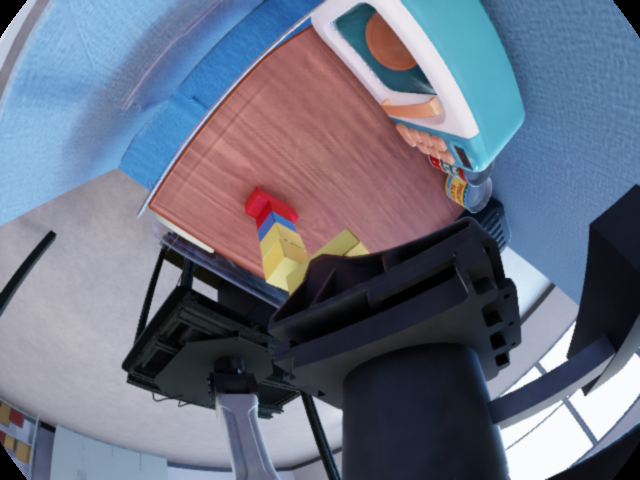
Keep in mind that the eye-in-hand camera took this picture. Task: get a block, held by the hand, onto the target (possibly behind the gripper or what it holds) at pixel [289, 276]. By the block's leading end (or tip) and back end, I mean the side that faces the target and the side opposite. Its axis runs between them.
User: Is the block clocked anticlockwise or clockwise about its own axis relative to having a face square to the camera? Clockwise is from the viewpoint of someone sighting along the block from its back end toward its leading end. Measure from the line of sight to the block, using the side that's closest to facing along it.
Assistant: anticlockwise

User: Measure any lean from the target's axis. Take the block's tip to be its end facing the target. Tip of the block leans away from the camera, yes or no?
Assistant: Yes

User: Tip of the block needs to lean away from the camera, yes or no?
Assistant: No

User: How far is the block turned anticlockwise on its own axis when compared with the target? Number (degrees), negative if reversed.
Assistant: -17

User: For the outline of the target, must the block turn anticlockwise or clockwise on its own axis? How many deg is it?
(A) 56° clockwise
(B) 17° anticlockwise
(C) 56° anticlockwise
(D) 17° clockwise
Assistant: B

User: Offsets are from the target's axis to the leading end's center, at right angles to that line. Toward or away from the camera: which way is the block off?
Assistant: Toward the camera

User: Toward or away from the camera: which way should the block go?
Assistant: Away from the camera

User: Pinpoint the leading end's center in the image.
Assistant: (326, 264)

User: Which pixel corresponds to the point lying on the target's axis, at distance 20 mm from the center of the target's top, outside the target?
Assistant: (294, 292)

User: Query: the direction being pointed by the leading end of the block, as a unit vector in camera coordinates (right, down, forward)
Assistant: [-0.22, -0.37, 0.90]

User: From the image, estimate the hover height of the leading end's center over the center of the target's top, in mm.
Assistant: 11 mm

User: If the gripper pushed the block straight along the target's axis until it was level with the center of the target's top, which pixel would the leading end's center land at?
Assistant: (322, 256)

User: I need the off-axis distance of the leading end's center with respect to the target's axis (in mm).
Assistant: 32 mm
